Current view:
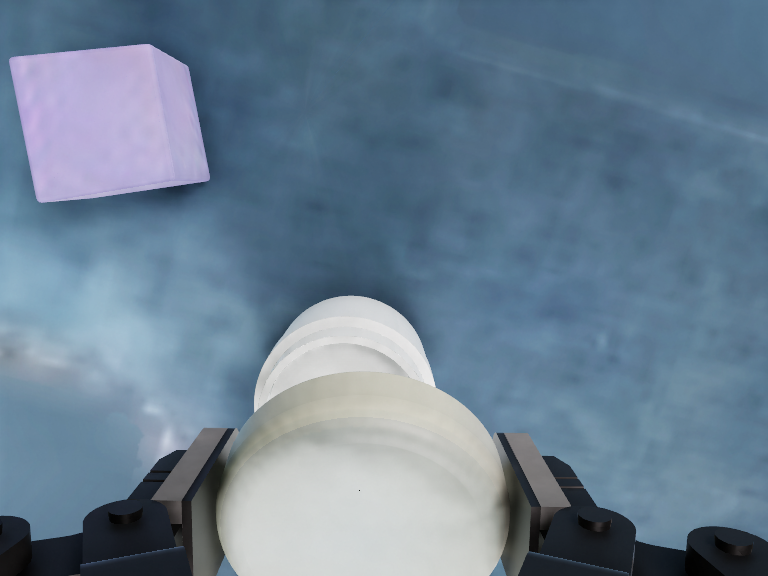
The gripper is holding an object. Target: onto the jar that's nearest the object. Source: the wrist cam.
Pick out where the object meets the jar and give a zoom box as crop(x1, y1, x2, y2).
crop(140, 186, 530, 576)
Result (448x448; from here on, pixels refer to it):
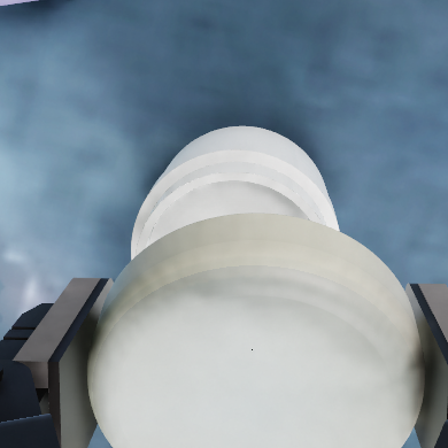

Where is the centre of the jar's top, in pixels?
(234, 269)

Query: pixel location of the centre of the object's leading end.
(257, 346)

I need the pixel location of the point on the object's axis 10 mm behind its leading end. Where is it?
(256, 388)

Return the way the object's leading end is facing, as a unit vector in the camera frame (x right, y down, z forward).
[0.00, -0.43, 0.90]

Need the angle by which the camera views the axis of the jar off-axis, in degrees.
19.9°

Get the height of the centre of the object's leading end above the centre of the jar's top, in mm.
38 mm

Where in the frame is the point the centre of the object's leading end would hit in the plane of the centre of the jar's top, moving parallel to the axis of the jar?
(261, 270)

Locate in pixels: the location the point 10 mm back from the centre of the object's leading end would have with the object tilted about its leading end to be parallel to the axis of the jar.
(256, 373)

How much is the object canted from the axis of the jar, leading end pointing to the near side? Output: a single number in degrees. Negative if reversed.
16.4

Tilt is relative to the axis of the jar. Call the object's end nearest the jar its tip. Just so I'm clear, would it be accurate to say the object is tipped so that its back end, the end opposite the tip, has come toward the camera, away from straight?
No
